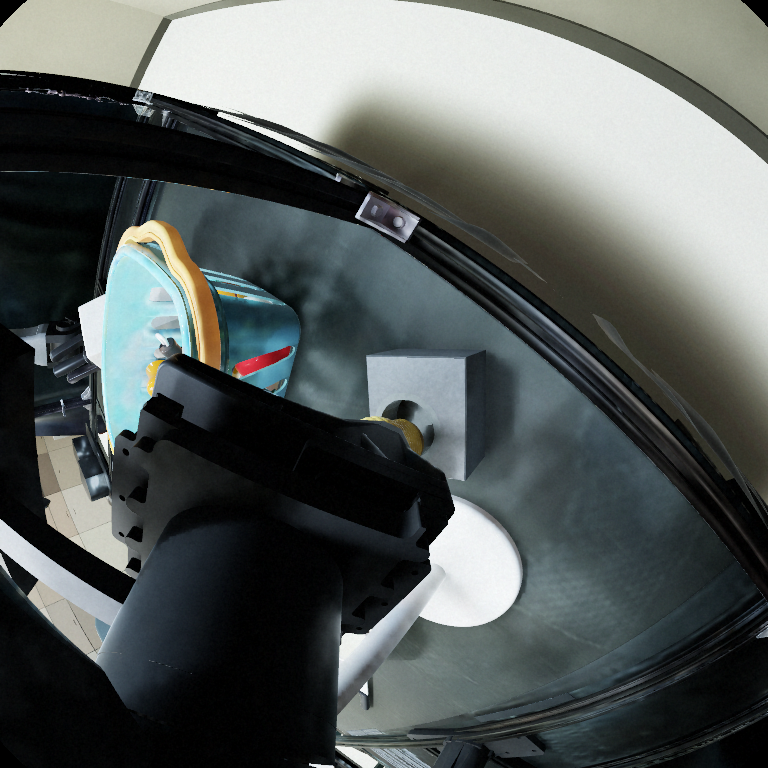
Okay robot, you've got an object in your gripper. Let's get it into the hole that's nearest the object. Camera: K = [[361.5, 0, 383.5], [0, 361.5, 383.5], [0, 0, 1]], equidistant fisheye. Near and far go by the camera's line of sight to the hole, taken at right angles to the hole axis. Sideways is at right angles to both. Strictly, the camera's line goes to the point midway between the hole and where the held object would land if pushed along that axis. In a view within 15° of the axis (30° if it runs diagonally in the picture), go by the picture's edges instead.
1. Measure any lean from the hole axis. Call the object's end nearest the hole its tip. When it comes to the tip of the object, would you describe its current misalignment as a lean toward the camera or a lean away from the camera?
Toward

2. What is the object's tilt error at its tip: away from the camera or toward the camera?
The tip is off by 6° toward the camera.

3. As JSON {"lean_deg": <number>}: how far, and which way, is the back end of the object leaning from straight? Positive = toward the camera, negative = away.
{"lean_deg": -6}

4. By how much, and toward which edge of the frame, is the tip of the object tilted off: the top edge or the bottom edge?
11° toward the bottom edge

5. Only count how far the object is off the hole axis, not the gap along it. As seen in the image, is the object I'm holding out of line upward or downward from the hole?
downward

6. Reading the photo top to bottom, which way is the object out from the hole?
Toward the bottom
